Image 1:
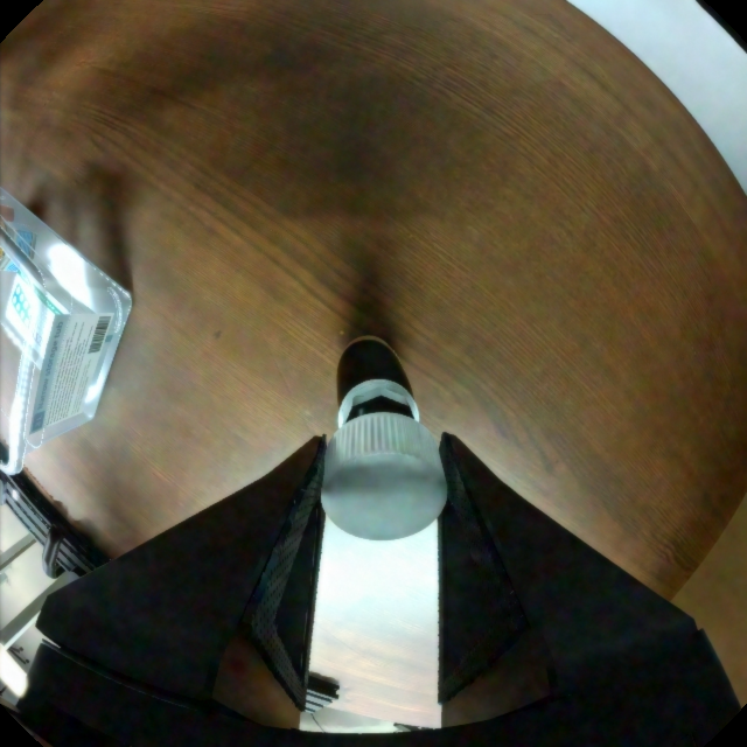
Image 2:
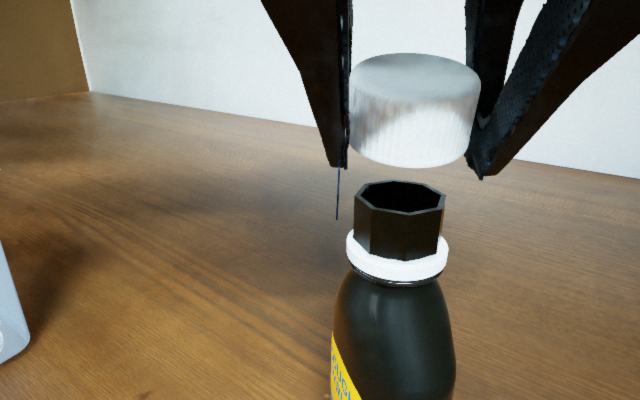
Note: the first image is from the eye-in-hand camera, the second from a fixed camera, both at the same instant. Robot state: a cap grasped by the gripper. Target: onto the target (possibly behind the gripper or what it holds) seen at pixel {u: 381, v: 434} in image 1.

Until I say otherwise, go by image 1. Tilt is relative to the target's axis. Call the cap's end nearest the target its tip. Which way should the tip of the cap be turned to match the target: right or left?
Left
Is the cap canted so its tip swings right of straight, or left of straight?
Right
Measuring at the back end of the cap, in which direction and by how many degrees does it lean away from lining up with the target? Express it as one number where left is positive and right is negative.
+2.0°
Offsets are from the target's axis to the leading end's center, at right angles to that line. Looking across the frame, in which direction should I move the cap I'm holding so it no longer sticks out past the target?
To the right.
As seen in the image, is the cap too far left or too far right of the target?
Too far left
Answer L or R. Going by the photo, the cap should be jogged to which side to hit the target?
R
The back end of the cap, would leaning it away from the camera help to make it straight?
No
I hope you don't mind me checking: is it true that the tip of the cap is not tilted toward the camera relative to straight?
No
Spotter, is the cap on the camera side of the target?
No
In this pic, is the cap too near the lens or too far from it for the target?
Too far
